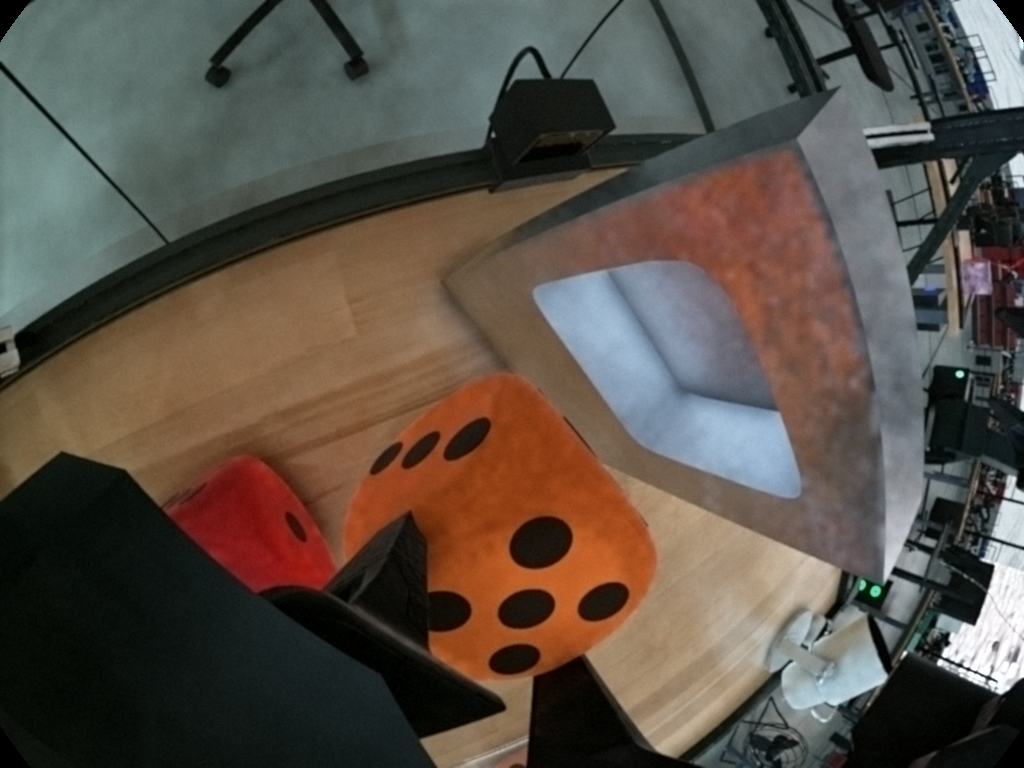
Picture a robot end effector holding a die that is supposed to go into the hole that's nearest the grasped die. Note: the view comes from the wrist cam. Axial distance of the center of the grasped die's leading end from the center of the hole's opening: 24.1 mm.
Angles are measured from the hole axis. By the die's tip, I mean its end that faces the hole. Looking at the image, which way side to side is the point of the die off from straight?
Right
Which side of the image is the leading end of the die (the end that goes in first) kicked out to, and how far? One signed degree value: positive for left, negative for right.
-8.8°
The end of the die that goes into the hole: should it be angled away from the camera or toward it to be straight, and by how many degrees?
Away from the camera, 11.2°
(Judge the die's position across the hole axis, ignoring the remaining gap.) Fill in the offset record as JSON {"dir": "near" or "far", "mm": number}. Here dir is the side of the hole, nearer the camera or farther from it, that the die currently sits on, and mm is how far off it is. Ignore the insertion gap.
{"dir": "far", "mm": 26.0}
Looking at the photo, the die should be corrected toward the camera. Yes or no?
Yes
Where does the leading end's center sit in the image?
[592, 456]
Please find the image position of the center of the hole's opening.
[661, 387]
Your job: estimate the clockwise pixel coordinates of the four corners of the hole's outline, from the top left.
[522, 287], [708, 250], [808, 507], [637, 446]
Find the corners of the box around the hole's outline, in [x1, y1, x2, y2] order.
[522, 250, 808, 507]
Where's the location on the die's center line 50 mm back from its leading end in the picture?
[480, 541]
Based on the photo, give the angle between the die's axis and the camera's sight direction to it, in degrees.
88.1°
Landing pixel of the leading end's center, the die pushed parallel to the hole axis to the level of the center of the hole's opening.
[636, 407]
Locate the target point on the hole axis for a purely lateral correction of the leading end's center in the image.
[611, 445]
